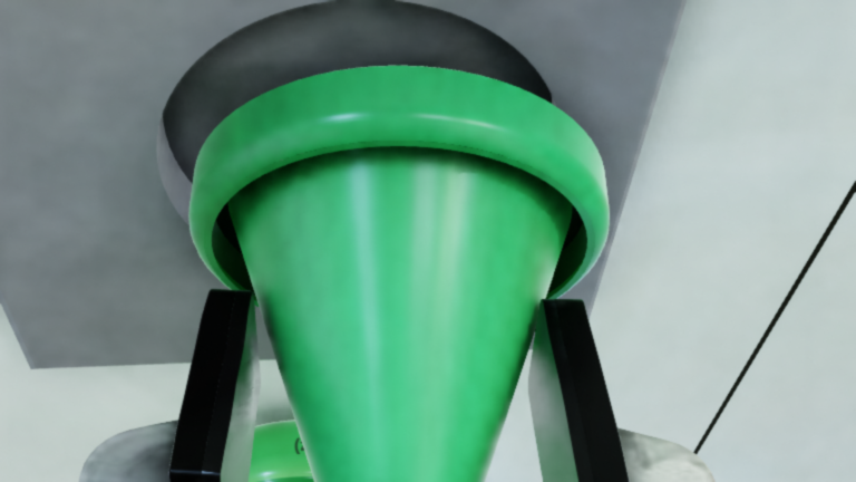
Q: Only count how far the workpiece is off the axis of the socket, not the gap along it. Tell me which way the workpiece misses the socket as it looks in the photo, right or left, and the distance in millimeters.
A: Right, 6.2 millimeters
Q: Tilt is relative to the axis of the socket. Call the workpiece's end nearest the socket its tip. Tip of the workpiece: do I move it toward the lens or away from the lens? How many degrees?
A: Away from the lens, 10°
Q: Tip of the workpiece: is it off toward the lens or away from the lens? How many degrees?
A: Toward the lens, 10°
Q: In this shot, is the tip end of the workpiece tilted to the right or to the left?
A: It's tilted to the right.
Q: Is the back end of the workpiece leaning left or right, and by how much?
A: Left, 4°
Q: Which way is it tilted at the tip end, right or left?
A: right
